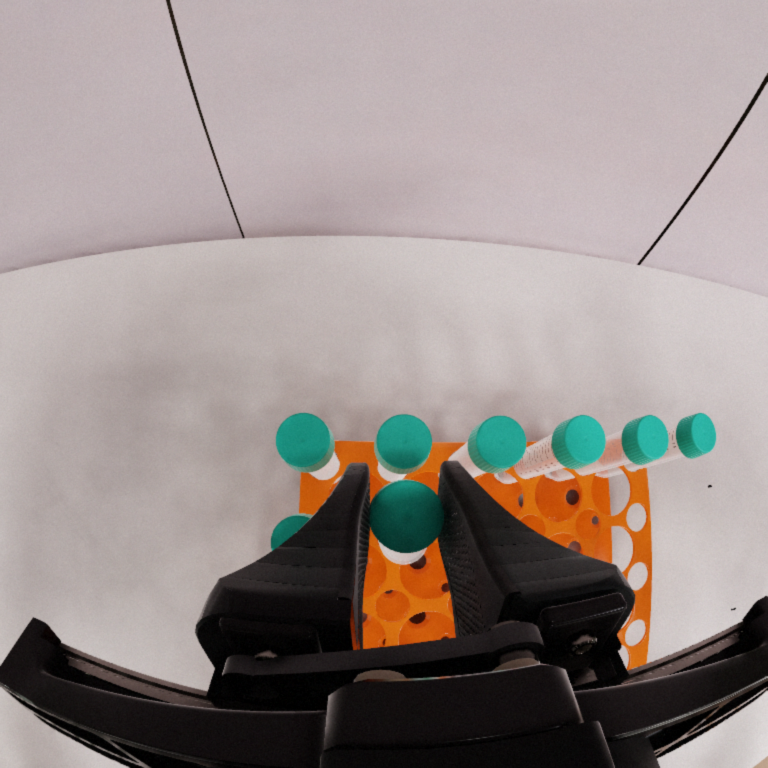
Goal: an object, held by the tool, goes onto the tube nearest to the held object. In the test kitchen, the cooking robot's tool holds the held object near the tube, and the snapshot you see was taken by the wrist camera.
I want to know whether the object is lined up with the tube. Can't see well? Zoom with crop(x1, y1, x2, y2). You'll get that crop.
crop(340, 430, 530, 620)
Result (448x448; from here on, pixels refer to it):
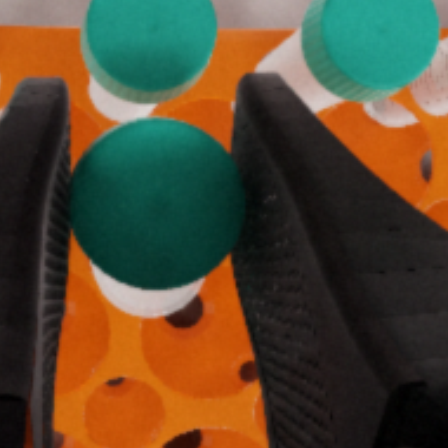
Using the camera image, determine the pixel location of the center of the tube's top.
(150, 262)
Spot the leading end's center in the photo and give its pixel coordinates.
(153, 201)
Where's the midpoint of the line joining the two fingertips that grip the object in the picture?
(149, 128)
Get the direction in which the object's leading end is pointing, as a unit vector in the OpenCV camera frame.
[0.00, 0.30, 0.95]
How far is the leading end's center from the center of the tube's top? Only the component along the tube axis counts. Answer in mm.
Unclear when looking along the axis: probably 11 to 26 mm. A side view would settle it.
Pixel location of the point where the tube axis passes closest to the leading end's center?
(164, 271)
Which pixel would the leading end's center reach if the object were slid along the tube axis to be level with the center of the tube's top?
(141, 202)
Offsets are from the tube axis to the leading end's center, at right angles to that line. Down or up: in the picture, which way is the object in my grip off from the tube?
up
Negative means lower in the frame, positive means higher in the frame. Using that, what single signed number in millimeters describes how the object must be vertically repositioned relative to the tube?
-8.8 mm
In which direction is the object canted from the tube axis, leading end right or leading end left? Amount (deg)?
Right, 2°
